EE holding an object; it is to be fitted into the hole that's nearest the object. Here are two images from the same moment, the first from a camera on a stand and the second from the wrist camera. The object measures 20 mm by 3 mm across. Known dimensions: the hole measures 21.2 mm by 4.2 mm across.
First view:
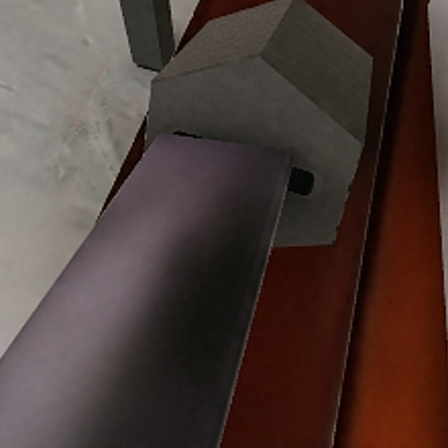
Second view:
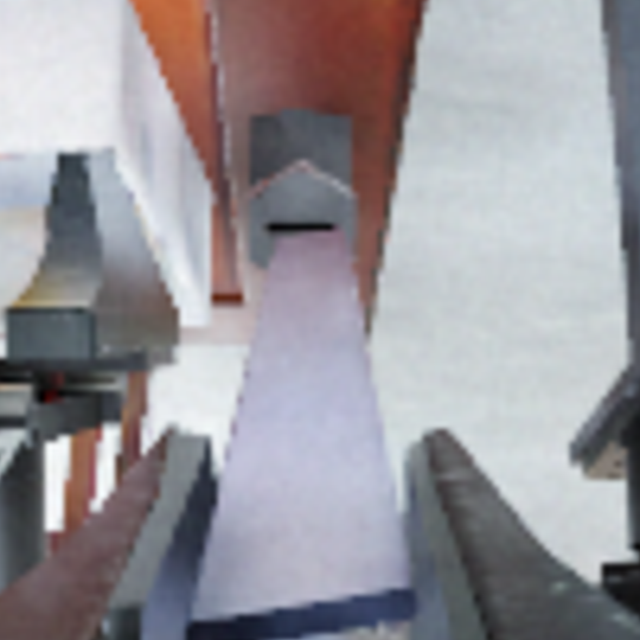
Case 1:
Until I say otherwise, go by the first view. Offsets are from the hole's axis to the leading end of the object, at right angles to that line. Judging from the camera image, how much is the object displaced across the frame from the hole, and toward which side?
2.9 mm toward the left

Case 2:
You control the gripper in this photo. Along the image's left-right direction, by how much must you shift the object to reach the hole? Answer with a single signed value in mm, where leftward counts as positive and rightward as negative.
-2.9 mm

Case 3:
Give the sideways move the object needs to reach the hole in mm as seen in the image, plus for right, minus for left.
+2.9 mm

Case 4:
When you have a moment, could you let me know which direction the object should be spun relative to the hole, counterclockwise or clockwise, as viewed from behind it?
Clockwise

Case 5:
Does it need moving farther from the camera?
Yes.
